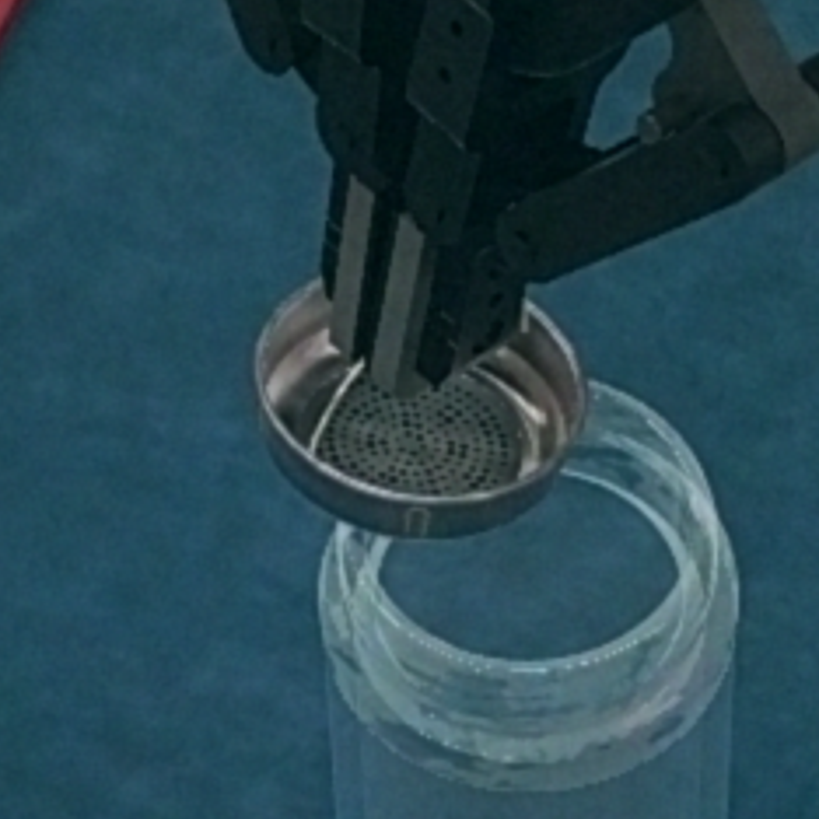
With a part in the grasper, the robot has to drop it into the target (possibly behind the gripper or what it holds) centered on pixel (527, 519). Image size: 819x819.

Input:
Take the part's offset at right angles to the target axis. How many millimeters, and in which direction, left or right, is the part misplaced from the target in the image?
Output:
18.1 mm, left
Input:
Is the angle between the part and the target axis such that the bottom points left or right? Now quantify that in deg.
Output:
left, 8.4°
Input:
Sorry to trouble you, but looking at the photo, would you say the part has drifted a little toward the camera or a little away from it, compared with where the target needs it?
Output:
away
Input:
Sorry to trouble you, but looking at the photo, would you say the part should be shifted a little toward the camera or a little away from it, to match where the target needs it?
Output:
toward
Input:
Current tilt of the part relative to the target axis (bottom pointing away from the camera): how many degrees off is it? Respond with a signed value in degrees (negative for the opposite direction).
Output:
-8.3
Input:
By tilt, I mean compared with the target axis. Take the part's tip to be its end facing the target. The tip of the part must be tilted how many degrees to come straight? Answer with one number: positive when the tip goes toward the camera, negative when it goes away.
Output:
-8.3°
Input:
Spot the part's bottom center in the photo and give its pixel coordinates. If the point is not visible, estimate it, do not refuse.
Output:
(409, 444)
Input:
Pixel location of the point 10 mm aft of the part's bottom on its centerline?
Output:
(417, 400)
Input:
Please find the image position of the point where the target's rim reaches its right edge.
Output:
(694, 516)
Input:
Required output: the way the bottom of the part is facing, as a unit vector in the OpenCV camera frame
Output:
[-0.13, 0.66, 0.74]
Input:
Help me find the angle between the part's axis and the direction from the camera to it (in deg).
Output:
44.0°
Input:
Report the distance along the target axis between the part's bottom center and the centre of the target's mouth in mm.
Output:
15.7 mm
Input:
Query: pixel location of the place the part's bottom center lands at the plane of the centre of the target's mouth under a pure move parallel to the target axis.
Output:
(411, 502)
